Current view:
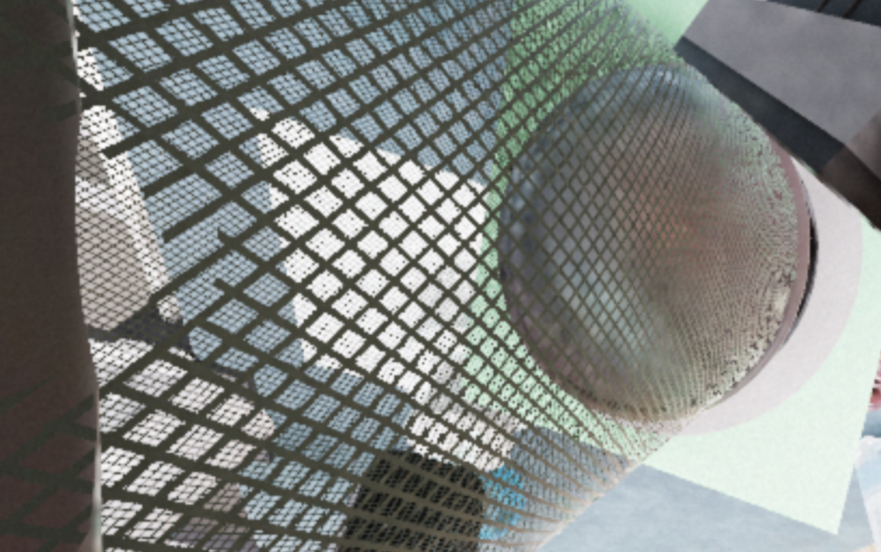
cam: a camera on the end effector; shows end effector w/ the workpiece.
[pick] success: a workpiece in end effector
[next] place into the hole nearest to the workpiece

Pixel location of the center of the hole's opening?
(656, 252)
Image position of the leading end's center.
(627, 248)
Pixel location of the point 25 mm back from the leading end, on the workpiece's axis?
(563, 246)
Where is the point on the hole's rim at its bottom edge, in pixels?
(645, 398)
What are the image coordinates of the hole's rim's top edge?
(667, 98)
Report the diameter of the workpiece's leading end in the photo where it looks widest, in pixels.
350
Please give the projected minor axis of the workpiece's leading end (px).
305
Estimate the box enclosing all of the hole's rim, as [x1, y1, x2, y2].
[529, 98, 817, 400]
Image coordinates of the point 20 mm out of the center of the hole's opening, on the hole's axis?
(631, 250)
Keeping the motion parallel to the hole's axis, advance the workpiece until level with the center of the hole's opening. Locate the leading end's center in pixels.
(653, 249)
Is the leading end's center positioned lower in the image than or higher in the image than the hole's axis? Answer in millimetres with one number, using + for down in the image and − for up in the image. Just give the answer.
-0.5
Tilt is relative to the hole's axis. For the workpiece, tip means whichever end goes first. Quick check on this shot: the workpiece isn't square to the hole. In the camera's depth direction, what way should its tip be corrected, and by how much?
Away from the camera, 10°
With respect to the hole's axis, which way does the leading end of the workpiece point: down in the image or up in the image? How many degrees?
1 deg up
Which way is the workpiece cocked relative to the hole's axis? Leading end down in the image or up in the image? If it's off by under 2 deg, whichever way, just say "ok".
ok
